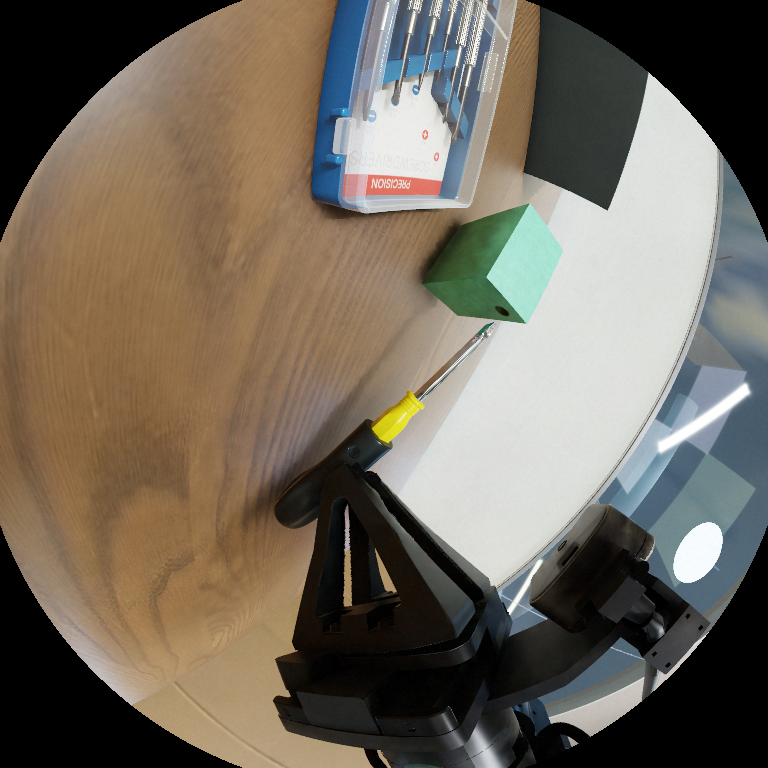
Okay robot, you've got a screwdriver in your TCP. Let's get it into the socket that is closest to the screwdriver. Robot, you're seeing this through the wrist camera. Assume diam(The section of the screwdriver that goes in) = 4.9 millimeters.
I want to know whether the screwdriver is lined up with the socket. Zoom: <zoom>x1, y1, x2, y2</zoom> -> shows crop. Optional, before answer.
<zoom>430, 260, 560, 390</zoom>
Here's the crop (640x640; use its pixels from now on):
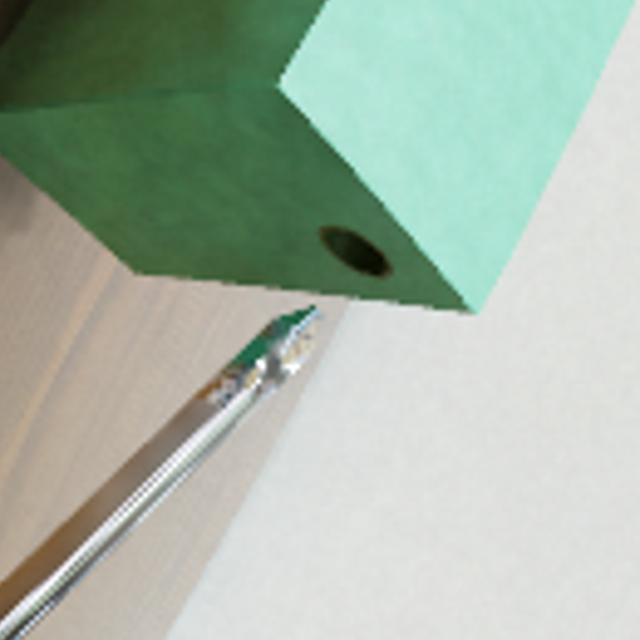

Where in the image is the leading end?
(318, 310)

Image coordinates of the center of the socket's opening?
(355, 252)

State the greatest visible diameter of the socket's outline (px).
74 px

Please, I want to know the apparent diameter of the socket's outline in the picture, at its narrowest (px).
29 px

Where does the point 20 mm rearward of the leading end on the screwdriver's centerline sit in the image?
(162, 464)

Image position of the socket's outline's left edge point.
(323, 232)

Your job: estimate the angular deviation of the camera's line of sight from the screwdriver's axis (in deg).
75 degrees

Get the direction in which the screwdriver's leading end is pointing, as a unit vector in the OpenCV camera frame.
[0.71, -0.69, -0.16]

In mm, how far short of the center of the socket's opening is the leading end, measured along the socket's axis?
7 mm

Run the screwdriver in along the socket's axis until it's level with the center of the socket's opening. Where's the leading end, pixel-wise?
(353, 250)

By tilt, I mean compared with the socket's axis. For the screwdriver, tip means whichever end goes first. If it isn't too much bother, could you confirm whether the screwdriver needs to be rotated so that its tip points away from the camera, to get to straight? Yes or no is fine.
Yes

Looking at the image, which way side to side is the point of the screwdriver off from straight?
Right

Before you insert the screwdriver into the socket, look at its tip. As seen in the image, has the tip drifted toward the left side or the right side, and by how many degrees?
The right side, 14 degrees

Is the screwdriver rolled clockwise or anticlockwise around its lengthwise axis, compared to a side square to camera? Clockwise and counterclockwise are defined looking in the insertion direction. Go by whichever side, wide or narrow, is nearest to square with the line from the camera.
Clockwise

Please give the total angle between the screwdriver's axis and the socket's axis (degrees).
15 degrees
